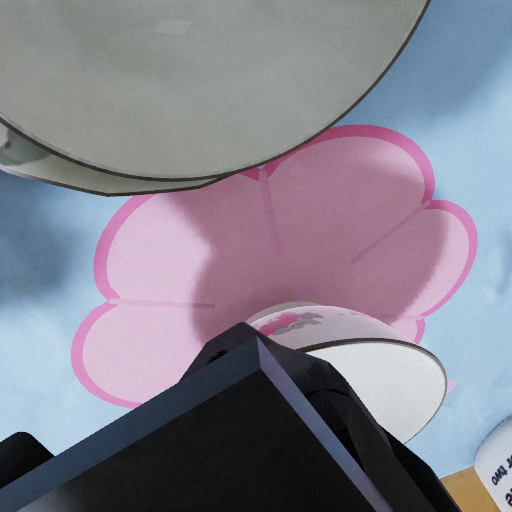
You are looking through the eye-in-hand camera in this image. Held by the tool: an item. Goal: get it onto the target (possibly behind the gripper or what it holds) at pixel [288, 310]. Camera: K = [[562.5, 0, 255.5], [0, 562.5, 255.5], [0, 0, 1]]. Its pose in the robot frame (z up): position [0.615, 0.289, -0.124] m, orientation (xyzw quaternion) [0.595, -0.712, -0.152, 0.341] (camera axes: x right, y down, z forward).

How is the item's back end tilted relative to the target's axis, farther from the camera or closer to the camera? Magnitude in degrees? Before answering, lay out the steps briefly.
If it were straight, the item would be seen about 53° from end-on
It's seen about 55° from end-on
Its back end leans 55 - 53 = 2° farther from the camera, so its leading end points closer to the camera
Answer: 2° farther

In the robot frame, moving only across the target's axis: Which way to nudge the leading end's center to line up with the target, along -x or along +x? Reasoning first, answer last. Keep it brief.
Move right ≈ 6.1 mm, along [0.27, -0.96, 0.00]
Move farther from the camera ≈ -0.5 mm, along [-0.96, -0.27, 0.00]
x: 6.1 × 0.27 + -0.5 × -0.96 = 2.1 mm
Answer: +x

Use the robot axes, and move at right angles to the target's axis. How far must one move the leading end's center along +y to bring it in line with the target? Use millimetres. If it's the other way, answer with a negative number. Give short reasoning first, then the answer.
Move right ≈ 6.1 mm, along [0.27, -0.96, 0.00]
Move farther from the camera ≈ -0.5 mm, along [-0.96, -0.27, 0.00]
y: 6.1 × -0.96 + -0.5 × -0.27 = -5.7 mm
Answer: -5.7

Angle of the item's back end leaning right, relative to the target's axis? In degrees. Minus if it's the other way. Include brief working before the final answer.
Leading end at (284, 338)
10 mm back along its center line: (291, 360)
If it were straight, that would be at (293, 358)
The difference has a component of 2.9 px left
At about 2.83 px/mm, that's 2.9 / 2.83 = 1.0 mm
Its back end leans asin(1.0 / 10) = 6° that way, so its leading end points right
Answer: -6

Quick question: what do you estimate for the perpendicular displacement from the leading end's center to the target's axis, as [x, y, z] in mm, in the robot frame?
[2.1, -5.7, 0.0]

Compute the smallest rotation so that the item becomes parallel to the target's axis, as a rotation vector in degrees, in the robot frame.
[5, 4, 0]
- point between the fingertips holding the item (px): (238, 340)
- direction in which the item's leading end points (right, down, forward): [-0.22, -0.69, 0.69]
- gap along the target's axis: 10.3 mm
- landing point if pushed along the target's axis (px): (274, 318)
